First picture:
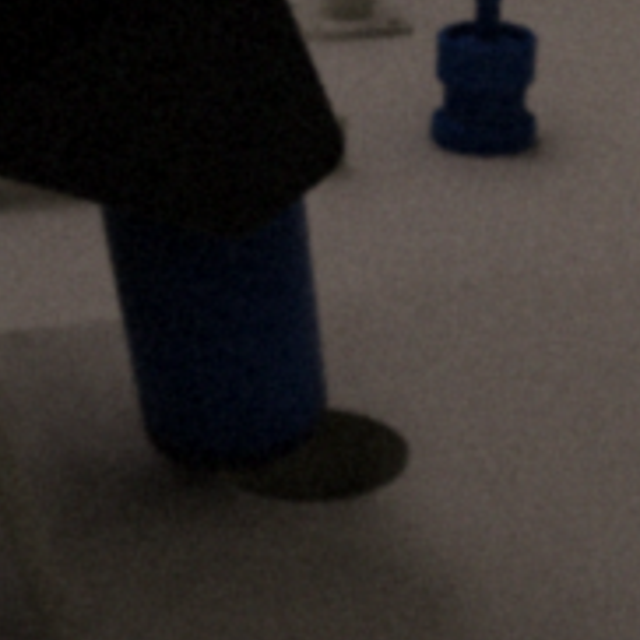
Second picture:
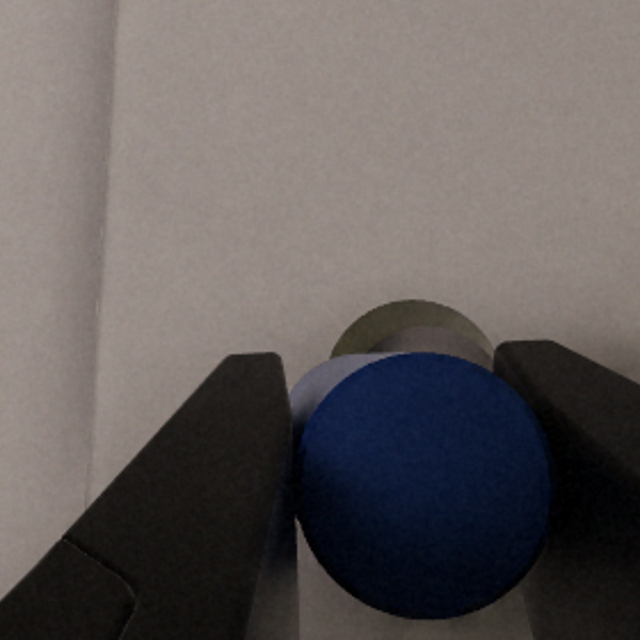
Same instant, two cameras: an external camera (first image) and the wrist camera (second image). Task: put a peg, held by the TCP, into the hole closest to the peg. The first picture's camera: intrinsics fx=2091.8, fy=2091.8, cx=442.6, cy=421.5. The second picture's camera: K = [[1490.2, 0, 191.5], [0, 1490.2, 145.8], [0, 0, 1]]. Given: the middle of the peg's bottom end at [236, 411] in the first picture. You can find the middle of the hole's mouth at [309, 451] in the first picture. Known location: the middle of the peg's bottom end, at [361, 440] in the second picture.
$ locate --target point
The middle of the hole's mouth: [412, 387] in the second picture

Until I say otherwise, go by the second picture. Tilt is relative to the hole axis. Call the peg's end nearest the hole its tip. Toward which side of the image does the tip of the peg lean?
Left

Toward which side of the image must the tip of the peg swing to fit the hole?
Right

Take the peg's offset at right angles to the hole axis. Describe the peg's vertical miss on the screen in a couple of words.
Too far down

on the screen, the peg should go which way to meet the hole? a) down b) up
b

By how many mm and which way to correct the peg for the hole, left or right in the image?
5 mm right

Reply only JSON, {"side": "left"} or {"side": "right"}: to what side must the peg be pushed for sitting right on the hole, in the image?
{"side": "right"}

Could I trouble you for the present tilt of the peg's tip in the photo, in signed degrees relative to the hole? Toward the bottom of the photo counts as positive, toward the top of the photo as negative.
-10°

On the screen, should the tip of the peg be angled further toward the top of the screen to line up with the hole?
No
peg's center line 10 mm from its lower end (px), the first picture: [221, 321]
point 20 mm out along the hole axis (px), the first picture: [309, 234]
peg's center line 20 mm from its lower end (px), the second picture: [381, 454]
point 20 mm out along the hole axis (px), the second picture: [387, 352]
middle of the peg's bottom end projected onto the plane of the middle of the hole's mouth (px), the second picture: [364, 443]
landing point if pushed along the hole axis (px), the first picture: [236, 436]
